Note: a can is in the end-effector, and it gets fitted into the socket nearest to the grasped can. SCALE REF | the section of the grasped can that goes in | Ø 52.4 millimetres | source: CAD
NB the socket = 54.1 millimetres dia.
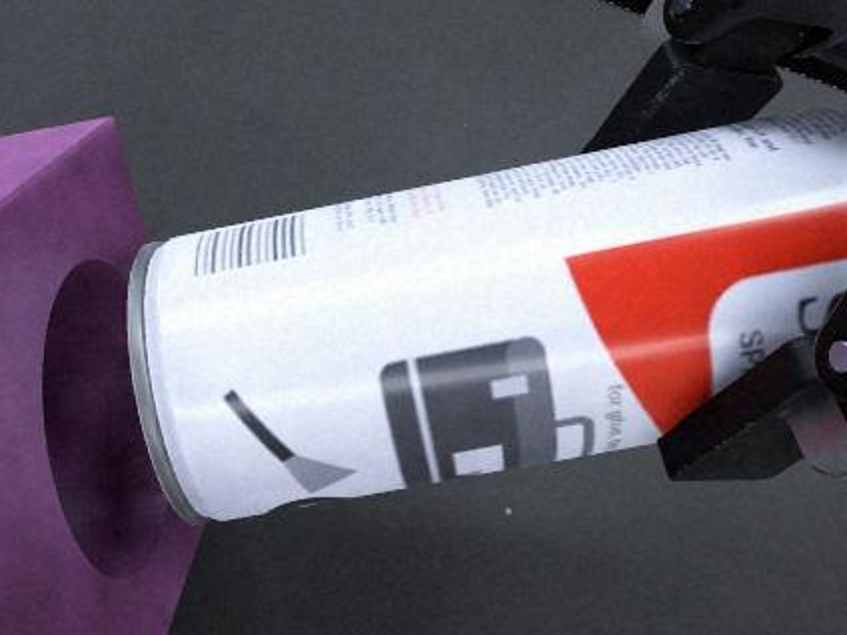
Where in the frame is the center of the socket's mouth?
[116, 414]
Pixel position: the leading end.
[174, 381]
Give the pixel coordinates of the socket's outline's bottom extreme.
[134, 575]
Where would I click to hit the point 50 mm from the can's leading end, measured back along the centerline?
[440, 330]
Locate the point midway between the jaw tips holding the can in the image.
[653, 320]
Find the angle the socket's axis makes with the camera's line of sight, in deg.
68°
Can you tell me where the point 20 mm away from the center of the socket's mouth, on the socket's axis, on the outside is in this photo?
[228, 398]
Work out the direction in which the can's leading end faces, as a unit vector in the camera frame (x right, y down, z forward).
[-0.98, 0.19, 0.08]
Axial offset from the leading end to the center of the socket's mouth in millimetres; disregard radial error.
6.1 mm
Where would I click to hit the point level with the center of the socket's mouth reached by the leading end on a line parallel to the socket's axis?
[143, 386]
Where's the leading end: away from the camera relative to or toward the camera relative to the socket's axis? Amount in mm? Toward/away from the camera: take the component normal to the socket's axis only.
Away, 14.3 mm
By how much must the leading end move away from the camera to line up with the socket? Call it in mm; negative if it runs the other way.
-14.3
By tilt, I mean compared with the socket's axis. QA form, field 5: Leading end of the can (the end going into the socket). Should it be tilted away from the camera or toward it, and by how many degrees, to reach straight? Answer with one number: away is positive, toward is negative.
4°
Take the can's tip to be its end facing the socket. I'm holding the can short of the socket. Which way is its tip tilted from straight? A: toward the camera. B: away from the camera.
A
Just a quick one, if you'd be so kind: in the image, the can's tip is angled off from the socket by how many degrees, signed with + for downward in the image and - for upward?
+3°
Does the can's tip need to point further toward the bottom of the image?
No
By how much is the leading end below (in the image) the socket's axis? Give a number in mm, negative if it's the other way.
-4.3
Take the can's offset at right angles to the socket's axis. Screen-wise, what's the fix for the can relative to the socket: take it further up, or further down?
Take it further down on the screen.
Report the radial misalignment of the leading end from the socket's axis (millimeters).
15.0 mm
